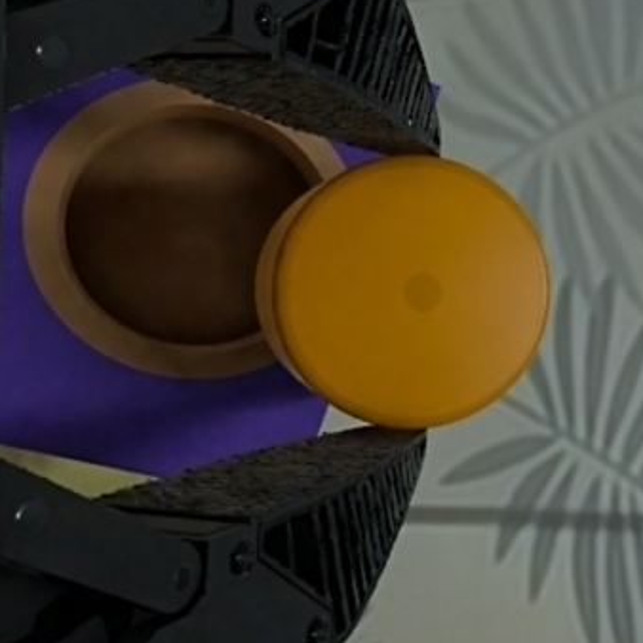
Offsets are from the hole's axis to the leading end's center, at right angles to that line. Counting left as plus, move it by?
35.2 mm

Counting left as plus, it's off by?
-35.2 mm

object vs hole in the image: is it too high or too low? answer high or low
low

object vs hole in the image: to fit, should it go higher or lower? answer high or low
high

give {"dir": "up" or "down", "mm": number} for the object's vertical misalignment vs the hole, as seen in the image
{"dir": "down", "mm": 13.8}
